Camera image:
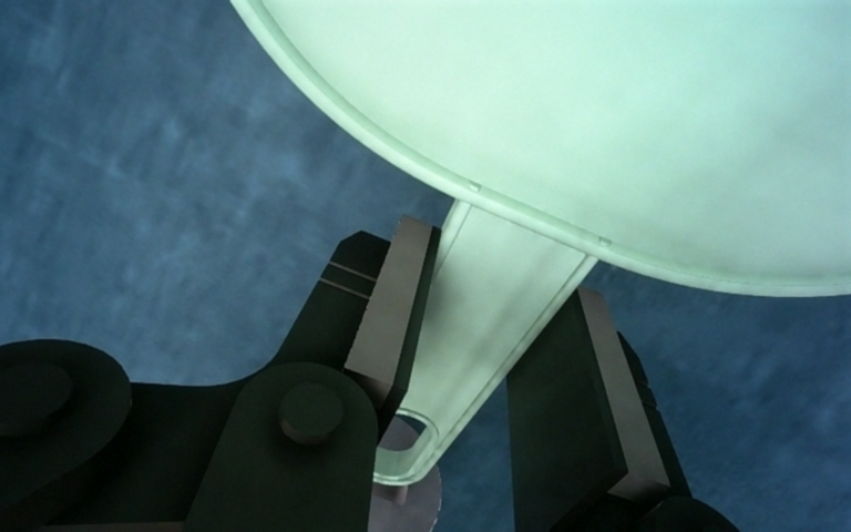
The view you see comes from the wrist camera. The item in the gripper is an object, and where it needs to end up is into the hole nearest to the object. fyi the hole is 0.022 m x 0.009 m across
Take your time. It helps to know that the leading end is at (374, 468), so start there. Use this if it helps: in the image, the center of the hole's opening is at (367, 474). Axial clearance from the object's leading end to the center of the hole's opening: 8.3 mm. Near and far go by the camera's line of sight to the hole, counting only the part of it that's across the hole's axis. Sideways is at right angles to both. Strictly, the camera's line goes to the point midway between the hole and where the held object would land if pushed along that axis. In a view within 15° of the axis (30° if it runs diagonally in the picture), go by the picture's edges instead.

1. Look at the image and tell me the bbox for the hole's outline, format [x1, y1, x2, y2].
[321, 444, 410, 506]
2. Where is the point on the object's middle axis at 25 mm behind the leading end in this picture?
(410, 410)
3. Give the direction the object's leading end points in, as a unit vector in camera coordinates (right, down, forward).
[-0.36, 0.73, 0.58]
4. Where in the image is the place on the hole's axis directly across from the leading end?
(377, 458)
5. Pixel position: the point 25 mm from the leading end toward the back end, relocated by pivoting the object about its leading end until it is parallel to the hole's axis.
(409, 409)
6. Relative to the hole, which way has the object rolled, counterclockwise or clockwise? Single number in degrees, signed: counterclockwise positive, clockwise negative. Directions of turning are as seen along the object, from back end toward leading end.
1
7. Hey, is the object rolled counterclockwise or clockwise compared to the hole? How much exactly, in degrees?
1 degree counterclockwise
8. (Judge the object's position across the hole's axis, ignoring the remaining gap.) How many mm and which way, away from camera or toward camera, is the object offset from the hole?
2.6 mm toward the camera.
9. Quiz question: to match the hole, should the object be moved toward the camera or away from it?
Away from it
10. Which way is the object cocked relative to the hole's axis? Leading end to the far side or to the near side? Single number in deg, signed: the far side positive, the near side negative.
0
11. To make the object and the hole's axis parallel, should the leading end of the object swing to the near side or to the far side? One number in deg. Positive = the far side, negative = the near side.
0
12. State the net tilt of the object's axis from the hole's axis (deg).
1
